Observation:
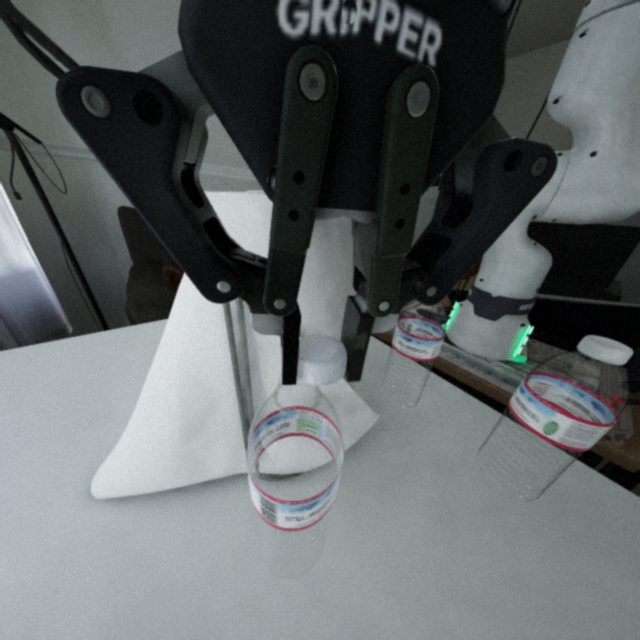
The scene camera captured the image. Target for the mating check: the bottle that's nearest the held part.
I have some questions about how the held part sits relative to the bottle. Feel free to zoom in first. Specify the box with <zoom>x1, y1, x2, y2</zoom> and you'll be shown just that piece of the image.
<zoom>220, 330, 350, 460</zoom>
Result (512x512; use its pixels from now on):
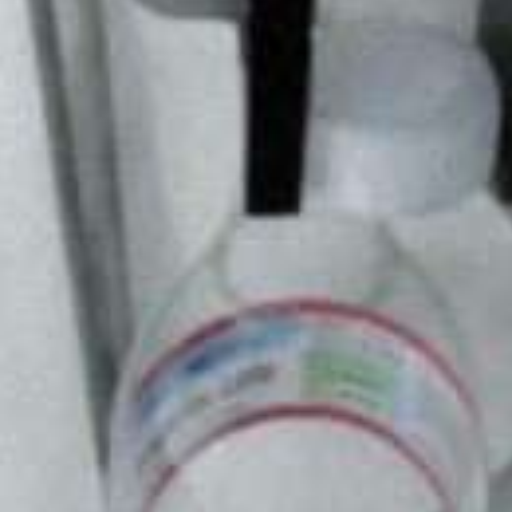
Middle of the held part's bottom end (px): (389, 142)
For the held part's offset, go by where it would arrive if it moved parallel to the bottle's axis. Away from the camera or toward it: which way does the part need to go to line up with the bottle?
away
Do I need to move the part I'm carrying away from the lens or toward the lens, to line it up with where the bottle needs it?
I need to move it away from the lens.
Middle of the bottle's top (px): (308, 197)
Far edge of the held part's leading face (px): (389, 79)
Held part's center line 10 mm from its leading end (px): (394, 81)
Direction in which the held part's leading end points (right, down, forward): [-0.07, 0.88, 0.48]
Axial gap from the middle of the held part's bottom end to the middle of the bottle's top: 11.8 mm
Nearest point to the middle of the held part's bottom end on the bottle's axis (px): (311, 130)
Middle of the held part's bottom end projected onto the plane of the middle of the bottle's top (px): (383, 209)
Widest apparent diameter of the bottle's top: 160 px
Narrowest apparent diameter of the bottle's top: 112 px
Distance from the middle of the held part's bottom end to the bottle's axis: 10.7 mm
